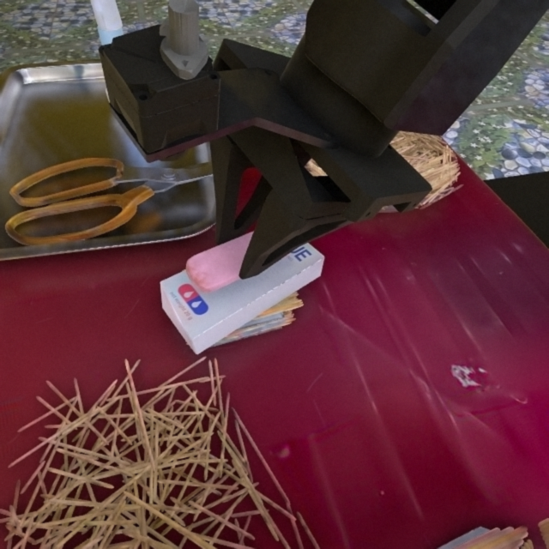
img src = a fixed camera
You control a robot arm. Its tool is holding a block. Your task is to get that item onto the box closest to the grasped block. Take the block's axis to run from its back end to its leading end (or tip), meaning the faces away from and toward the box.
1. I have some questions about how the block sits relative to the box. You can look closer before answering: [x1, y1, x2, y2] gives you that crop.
[90, 140, 390, 440]
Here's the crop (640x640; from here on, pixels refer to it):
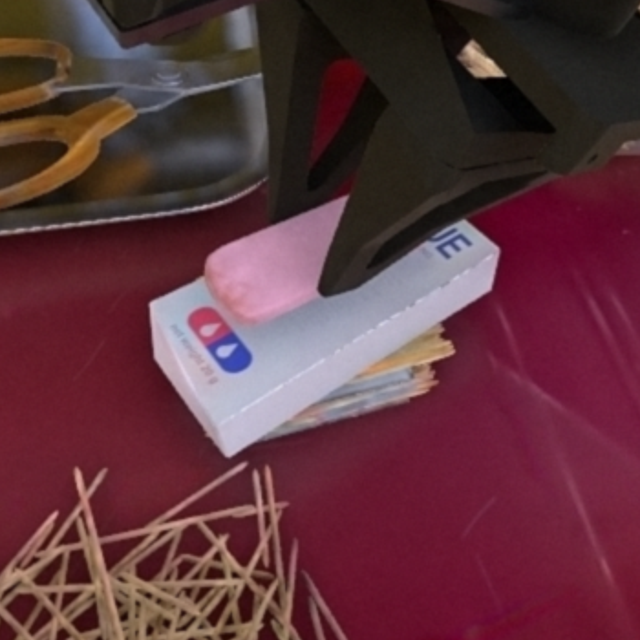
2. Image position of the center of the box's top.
(323, 280)
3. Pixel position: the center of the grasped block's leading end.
(314, 257)
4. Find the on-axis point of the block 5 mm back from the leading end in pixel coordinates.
(318, 247)
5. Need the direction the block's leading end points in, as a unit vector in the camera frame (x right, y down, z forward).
[-0.28, 0.53, 0.80]
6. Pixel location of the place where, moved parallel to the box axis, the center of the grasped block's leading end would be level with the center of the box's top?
(315, 279)
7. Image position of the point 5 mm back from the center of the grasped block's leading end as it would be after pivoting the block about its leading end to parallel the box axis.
(313, 246)
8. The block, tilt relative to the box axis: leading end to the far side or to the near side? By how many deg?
7° to the far side
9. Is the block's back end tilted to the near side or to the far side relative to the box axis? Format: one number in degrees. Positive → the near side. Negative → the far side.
7
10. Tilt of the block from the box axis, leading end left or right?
Left
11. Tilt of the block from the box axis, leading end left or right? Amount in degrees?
14° left
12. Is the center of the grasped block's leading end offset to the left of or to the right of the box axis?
Left
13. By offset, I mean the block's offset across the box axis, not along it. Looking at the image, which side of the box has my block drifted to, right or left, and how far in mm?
Left, 2 mm
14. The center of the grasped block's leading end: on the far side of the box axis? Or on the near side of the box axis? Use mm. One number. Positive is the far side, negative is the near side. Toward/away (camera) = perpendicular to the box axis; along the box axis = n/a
1
